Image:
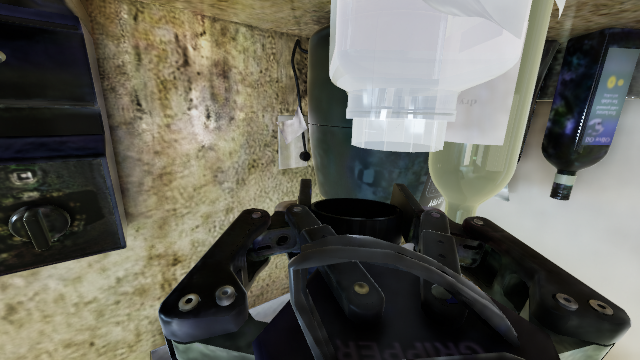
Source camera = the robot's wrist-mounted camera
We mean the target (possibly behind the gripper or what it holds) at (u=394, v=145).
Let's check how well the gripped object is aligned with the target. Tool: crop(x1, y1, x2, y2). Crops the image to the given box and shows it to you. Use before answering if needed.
crop(190, 30, 480, 320)
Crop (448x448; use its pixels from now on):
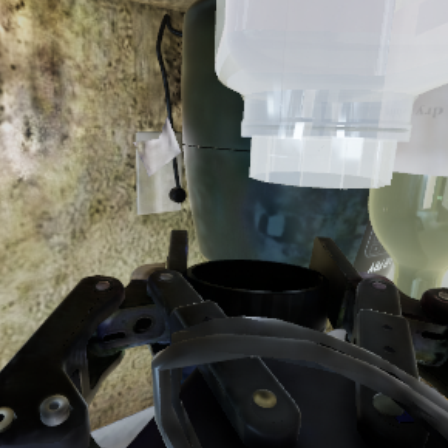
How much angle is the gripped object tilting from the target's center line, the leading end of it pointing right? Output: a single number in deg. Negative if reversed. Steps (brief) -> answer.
Leading end at [255, 273]
10 mm back along its center line: [254, 298]
If it were straight, that would be at [254, 296]
The difference has a component of 0.5 px right
At about 2.55 px/mm, that's 0.5 / 2.55 = 0.2 mm
Its back end leans asin(0.2 / 10) = 1° that way, so its leading end points left
Answer: -1
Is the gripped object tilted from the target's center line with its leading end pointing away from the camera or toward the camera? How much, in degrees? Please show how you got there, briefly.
Leading end at [255, 273]
10 mm back along its center line: [254, 298]
If it were straight, that would be at [254, 296]
The difference has a component of 1.4 px toward the camera
At about 1.05 px/mm, that's 1.4 / 1.05 = 1.3 mm
Its back end leans asin(1.3 / 10) = 7° that way, so its leading end points away from the camera
Answer: Away, 7°
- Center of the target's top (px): [316, 178]
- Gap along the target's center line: 37.5 mm
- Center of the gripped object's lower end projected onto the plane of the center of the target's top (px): [261, 176]
